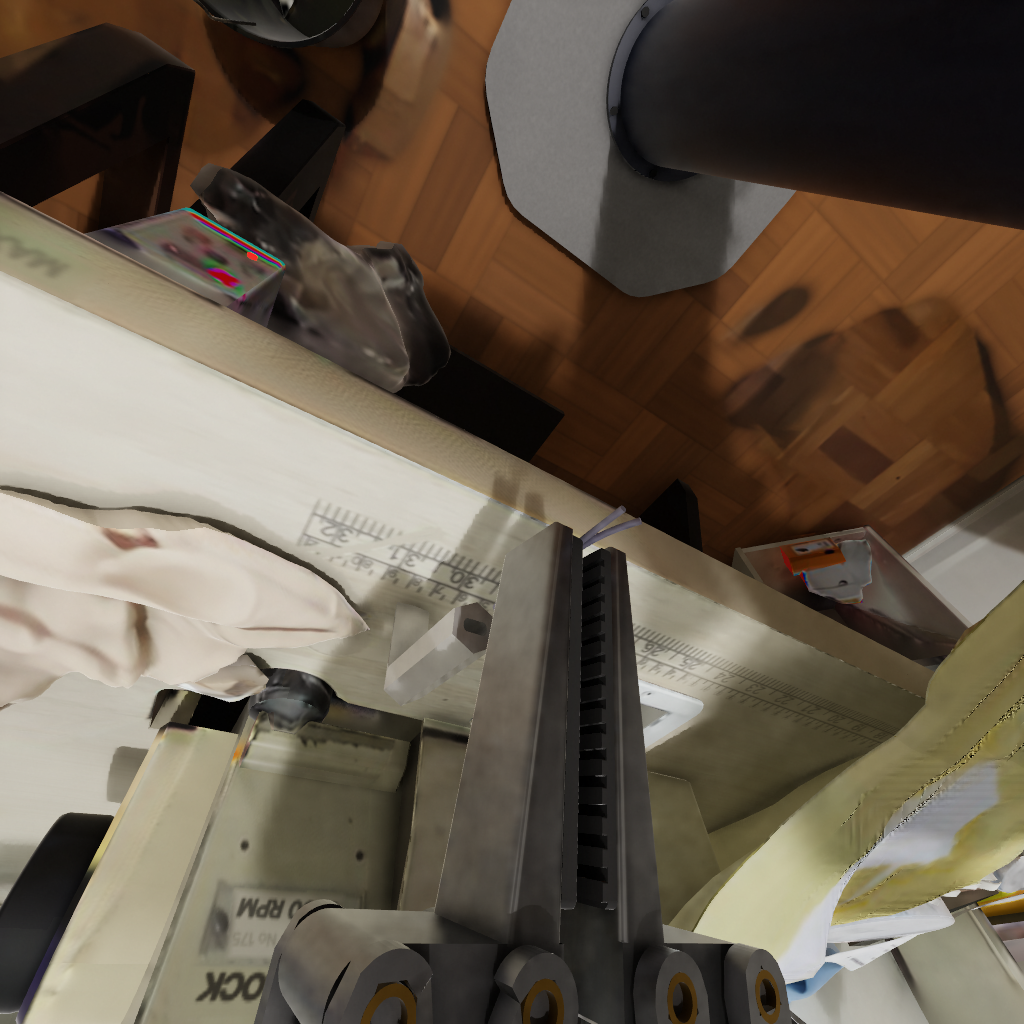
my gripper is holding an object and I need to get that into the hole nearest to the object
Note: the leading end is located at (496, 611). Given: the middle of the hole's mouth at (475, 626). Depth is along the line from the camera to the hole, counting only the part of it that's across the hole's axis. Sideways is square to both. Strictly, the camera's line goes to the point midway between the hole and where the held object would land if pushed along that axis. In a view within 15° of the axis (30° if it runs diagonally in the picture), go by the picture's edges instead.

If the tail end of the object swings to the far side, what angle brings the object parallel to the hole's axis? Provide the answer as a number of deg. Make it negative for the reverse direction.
-1
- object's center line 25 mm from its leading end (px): (551, 569)
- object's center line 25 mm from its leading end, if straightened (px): (550, 569)
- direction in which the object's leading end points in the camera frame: [-0.54, 0.54, 0.64]
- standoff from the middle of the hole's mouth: 0.0086 m
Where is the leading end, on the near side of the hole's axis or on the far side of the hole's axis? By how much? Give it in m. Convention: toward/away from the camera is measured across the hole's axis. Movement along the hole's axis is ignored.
0.0023 m to the far side
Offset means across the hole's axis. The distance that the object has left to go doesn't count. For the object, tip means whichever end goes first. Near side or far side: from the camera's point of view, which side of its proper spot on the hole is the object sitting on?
Far side
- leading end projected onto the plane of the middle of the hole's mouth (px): (481, 623)
